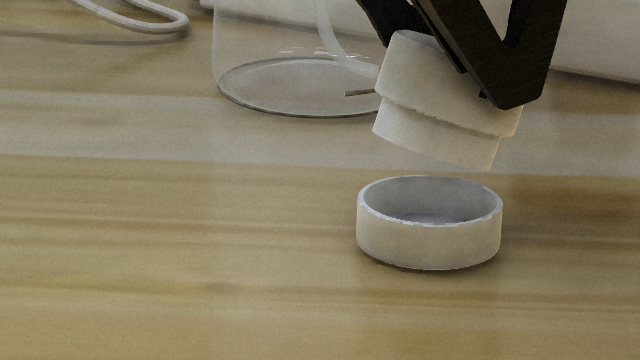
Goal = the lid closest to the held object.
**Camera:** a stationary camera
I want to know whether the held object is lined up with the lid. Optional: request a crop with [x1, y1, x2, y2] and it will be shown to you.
[310, 0, 550, 240]
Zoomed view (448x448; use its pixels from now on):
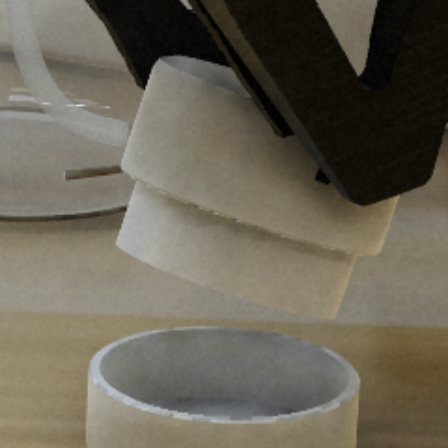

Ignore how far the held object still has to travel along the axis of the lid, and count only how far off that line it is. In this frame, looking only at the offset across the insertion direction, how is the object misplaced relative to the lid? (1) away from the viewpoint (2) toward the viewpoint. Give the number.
1

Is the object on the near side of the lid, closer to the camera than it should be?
No

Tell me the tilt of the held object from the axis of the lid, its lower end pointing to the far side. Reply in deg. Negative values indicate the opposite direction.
-13

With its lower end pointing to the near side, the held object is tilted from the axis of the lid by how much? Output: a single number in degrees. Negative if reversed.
+13

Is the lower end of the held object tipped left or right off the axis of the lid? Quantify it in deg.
16° left

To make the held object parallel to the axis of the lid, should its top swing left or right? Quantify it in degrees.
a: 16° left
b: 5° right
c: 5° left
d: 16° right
a

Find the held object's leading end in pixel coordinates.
(225, 279)

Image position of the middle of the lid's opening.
(224, 372)

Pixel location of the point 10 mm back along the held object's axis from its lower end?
(251, 203)

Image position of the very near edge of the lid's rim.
(221, 417)

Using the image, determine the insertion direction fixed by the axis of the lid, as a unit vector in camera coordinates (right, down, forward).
[-0.03, 0.94, 0.34]

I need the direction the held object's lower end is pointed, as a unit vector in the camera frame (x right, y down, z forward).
[-0.31, 0.94, 0.14]

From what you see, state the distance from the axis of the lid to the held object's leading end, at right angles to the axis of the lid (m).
0.0059
